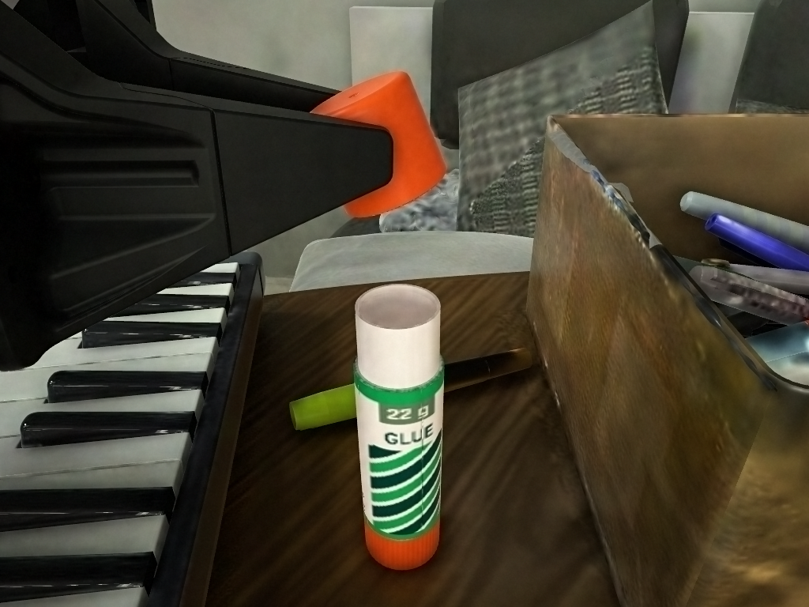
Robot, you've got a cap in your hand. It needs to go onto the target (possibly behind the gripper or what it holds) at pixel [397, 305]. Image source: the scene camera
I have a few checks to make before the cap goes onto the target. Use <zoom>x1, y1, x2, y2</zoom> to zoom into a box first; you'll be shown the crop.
<zoom>220, 10, 640, 430</zoom>
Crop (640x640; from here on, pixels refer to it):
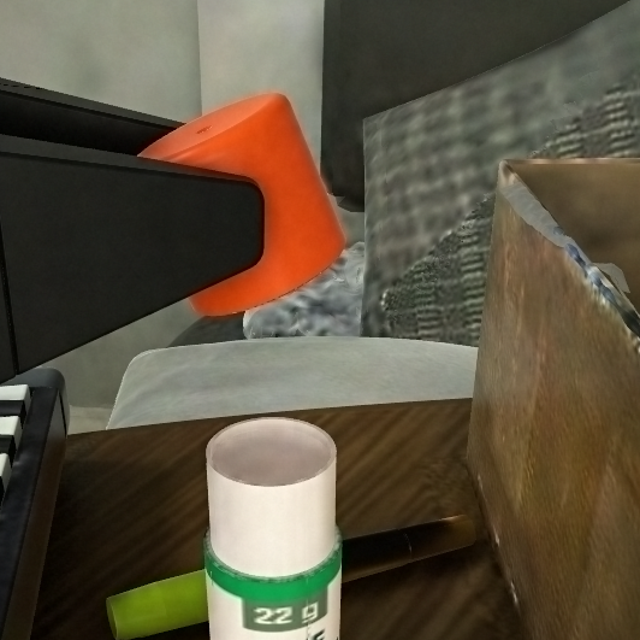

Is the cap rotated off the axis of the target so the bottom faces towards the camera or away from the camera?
Towards

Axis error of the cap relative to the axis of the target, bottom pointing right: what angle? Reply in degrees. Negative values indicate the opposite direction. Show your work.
Bottom at (268, 272)
20 mm back along its center line: (213, 150)
If it were straight, that would be at (265, 139)
The difference has a component of 52.9 px left
At about 6.96 px/mm, that's 52.9 / 6.96 = 7.6 mm
Its top leans asin(7.6 / 20) = 22° that way, so its bottom points right
=> 22

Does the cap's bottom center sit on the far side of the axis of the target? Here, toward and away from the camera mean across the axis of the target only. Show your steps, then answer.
Bottom at (268, 272), target at (271, 449)
Gap along the axis ≈ 33.4 mm
Pushed straight on, it lands at (272, 455)
Its miss has a component of 5.7 px towards the camera
Scale that way ≈ 3.07 px/mm
Offset = 5.7 / 3.07 = 1.9 mm
=> No

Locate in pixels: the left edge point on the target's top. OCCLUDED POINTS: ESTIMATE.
(205, 451)

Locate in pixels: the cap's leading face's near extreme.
(268, 303)

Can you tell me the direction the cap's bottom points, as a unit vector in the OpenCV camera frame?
[0.39, 0.80, 0.46]

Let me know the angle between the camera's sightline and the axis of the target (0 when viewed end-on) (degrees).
58°

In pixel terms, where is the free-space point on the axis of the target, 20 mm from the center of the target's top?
(268, 346)
